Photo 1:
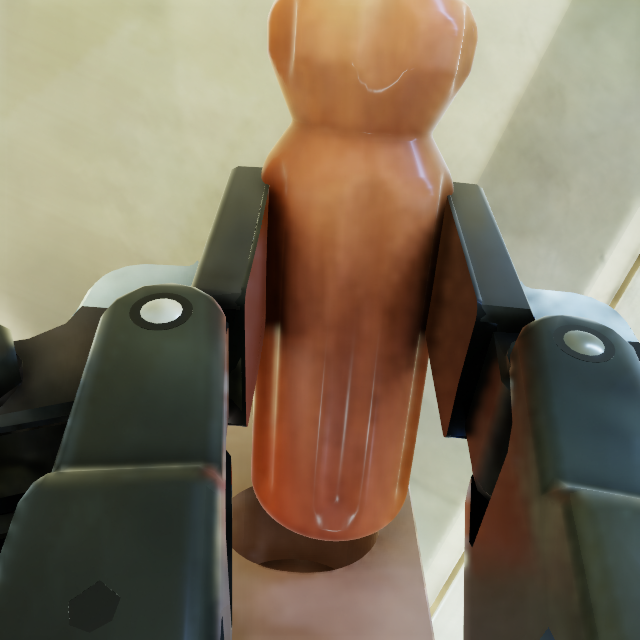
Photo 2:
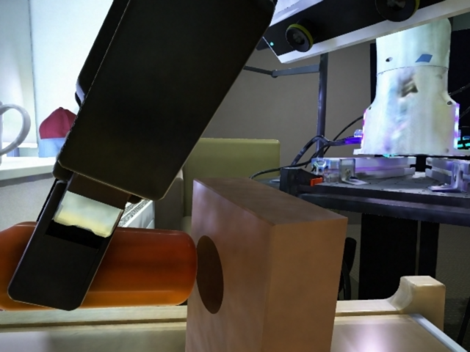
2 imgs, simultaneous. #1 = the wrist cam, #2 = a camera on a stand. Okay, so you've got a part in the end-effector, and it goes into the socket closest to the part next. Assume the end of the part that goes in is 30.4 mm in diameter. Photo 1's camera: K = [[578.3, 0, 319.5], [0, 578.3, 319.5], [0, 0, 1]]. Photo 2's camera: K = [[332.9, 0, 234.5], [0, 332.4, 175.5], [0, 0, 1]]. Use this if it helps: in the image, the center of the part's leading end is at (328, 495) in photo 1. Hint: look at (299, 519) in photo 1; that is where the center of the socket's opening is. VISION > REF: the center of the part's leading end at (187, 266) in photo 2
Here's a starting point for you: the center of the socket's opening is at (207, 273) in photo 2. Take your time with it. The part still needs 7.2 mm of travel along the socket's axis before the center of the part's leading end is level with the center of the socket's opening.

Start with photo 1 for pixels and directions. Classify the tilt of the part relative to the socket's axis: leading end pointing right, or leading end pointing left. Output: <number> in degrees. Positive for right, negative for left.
-1
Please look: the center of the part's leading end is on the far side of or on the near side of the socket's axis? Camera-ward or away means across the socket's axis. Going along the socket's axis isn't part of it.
near side
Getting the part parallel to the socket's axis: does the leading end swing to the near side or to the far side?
near side
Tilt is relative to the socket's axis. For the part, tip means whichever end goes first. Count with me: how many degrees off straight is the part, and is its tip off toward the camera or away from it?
9 degrees, away from the camera.
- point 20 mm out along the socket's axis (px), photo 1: (305, 429)
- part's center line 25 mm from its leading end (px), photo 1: (339, 385)
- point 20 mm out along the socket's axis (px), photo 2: (161, 280)
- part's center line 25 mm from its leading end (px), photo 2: (127, 265)
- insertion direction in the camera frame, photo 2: [0.89, -0.02, 0.45]
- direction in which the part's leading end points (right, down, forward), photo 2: [0.88, 0.15, 0.45]
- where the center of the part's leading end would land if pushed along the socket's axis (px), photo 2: (203, 264)
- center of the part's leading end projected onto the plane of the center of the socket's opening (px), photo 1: (325, 527)
